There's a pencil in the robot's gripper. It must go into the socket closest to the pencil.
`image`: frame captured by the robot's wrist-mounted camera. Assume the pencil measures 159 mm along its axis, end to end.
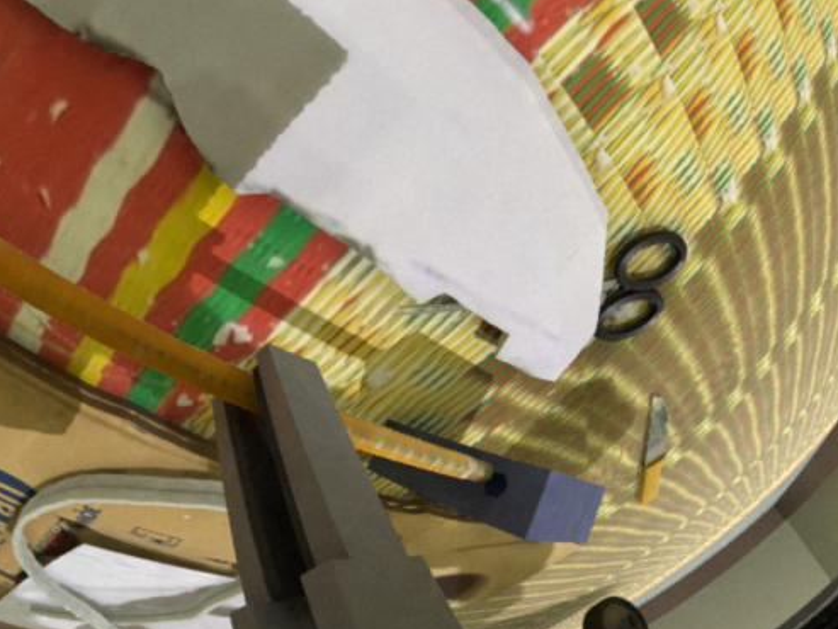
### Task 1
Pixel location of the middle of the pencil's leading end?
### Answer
[485, 472]
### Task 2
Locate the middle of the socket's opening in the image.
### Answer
[495, 484]
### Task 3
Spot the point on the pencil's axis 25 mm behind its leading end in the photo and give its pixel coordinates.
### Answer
[436, 459]
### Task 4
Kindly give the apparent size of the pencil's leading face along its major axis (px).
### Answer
21
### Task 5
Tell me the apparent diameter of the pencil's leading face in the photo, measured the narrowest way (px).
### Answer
17
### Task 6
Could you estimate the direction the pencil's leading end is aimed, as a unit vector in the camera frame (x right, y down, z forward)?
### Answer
[0.70, 0.49, 0.52]
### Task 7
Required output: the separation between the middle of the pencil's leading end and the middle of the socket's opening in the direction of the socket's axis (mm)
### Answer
3
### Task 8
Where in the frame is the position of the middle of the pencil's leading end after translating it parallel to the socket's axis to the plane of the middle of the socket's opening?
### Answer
[489, 474]
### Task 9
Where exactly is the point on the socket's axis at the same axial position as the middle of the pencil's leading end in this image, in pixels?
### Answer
[491, 483]
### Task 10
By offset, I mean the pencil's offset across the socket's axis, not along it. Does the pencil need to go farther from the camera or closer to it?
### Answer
Closer to the camera, by 4 mm.
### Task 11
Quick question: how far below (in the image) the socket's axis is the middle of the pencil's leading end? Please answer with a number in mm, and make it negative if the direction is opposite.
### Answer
-3
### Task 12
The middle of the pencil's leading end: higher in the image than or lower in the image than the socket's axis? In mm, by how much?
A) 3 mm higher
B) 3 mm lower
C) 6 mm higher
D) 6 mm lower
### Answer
A
